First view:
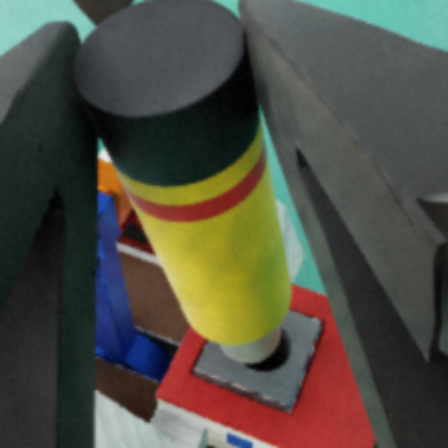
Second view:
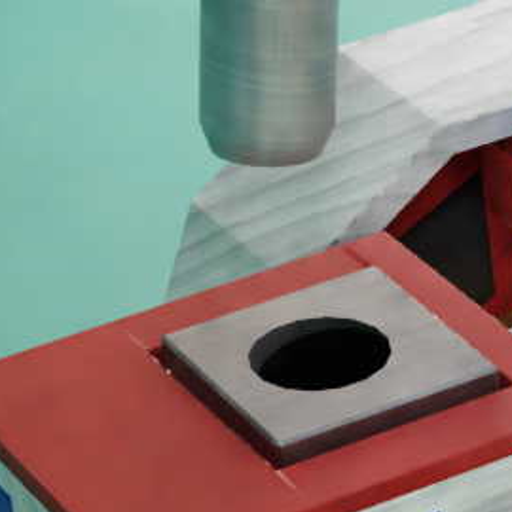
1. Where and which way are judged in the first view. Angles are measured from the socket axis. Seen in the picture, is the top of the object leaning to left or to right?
left
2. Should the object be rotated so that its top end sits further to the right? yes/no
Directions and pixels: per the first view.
yes
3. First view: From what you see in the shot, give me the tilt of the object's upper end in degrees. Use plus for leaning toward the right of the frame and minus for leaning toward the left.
-10°
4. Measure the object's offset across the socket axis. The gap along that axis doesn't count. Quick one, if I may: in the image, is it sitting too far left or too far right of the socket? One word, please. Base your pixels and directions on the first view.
left
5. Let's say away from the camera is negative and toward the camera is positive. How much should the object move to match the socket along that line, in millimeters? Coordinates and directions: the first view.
-9 mm
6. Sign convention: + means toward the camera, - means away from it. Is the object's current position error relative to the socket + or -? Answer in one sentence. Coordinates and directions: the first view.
The error is +.
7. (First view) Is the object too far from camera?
No
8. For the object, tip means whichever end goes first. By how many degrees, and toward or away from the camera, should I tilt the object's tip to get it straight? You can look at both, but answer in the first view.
3 degrees, toward the camera.
